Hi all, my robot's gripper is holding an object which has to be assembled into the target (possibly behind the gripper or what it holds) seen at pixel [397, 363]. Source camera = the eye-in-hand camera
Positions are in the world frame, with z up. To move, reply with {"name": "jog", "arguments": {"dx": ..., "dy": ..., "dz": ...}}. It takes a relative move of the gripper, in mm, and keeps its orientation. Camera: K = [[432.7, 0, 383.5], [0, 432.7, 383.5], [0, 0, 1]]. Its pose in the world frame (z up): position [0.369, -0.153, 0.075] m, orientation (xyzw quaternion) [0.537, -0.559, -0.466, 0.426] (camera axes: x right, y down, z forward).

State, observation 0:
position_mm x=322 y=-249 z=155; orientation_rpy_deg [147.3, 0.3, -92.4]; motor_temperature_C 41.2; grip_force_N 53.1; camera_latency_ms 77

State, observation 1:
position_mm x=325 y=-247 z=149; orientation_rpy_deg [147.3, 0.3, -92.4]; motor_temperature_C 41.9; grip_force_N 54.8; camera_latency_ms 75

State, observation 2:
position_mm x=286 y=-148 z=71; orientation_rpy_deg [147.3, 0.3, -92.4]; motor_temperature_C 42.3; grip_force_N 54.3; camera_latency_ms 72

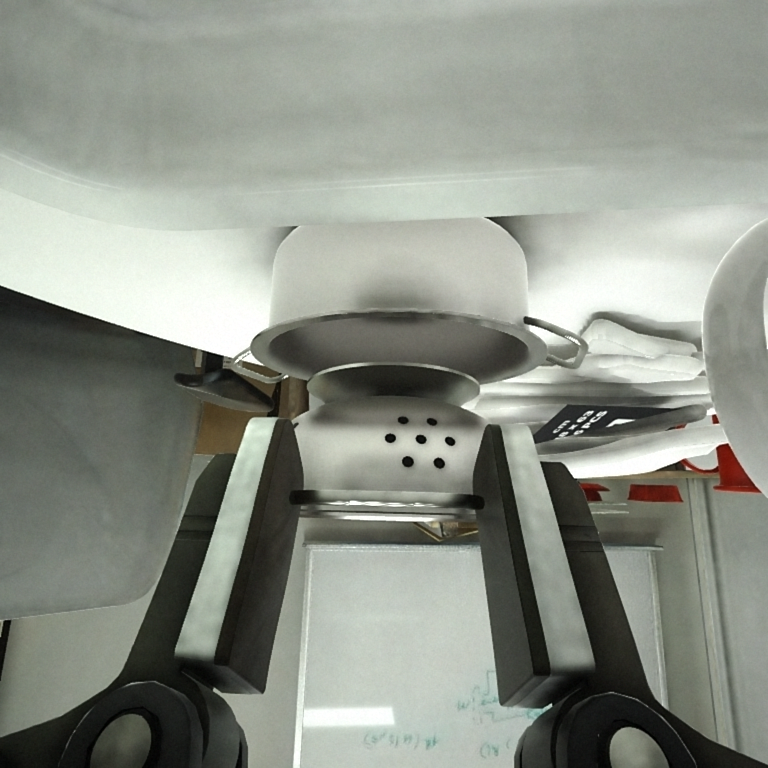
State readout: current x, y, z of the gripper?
x=286 y=-148 z=71
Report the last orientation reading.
[147.3, 0.3, -92.4]
